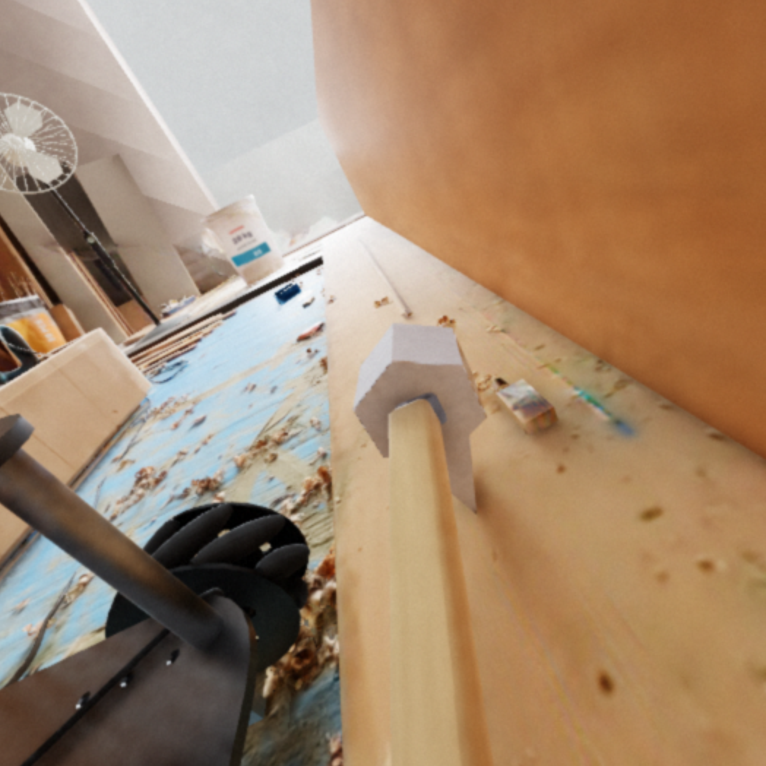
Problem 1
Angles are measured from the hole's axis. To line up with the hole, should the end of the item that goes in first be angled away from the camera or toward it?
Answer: away
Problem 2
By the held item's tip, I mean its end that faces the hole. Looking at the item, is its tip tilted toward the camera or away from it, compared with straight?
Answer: toward
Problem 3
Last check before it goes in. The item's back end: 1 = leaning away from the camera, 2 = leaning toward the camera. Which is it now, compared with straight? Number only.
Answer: 1
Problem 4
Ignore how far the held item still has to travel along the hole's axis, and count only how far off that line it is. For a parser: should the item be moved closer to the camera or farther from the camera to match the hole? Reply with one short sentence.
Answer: It should be moved farther from the camera.
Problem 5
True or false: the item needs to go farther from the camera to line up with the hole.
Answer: True
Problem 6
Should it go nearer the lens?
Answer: No
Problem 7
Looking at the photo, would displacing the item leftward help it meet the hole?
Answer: No
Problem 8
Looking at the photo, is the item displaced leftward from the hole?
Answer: Yes
